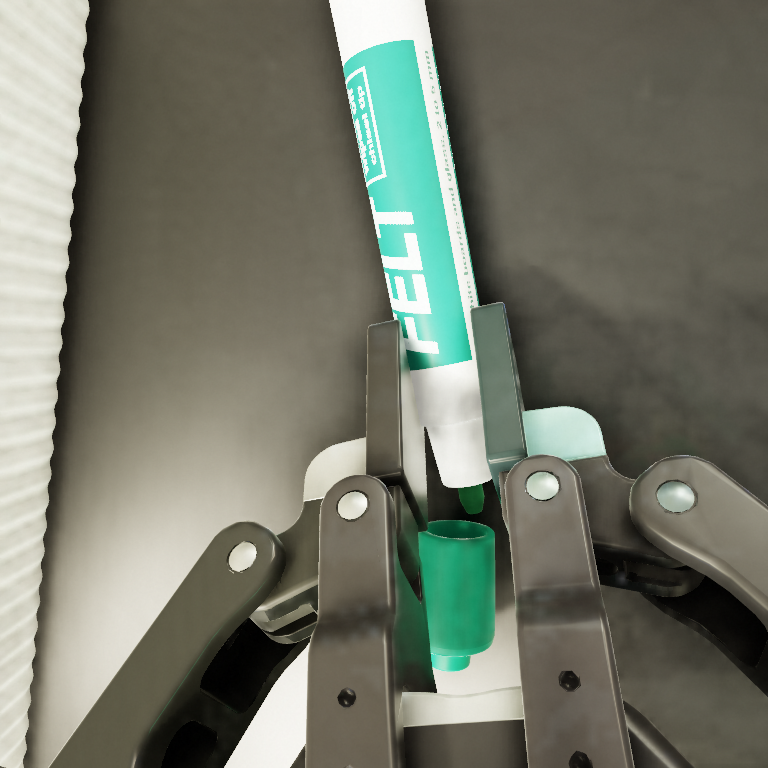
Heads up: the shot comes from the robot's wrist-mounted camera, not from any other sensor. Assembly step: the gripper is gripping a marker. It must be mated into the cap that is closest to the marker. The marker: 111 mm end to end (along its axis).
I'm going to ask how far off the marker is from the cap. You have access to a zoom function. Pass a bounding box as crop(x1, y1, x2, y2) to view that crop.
crop(310, 340, 620, 650)
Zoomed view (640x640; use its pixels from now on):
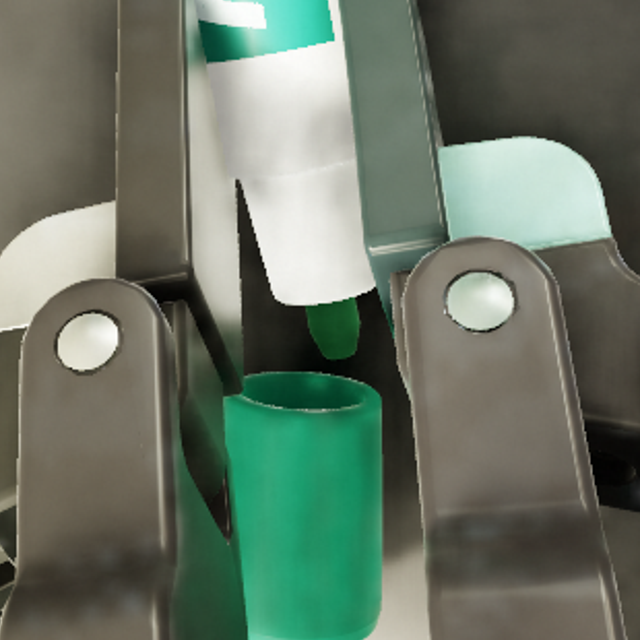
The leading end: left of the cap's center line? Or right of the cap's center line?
right
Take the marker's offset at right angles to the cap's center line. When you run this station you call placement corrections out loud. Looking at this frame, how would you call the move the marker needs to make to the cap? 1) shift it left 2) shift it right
1
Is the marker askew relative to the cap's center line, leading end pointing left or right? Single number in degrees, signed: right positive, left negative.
14
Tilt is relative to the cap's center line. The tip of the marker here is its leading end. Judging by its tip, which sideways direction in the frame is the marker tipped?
Right
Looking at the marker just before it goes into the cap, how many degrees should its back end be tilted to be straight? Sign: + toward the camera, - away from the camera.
-3°
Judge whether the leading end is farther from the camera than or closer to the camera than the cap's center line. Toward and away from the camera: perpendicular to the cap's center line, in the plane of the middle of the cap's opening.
farther
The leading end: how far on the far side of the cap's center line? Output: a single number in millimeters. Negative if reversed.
2.0
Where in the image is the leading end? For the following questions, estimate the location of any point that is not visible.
(340, 355)
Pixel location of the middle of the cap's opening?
(303, 391)
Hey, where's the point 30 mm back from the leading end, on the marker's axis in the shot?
(285, 70)
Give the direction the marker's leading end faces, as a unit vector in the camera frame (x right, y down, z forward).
[0.20, 0.98, 0.09]
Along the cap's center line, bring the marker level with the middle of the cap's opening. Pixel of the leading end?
(338, 388)
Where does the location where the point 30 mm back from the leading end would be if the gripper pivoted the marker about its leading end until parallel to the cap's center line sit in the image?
(356, 64)
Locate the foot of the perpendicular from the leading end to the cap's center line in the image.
(305, 358)
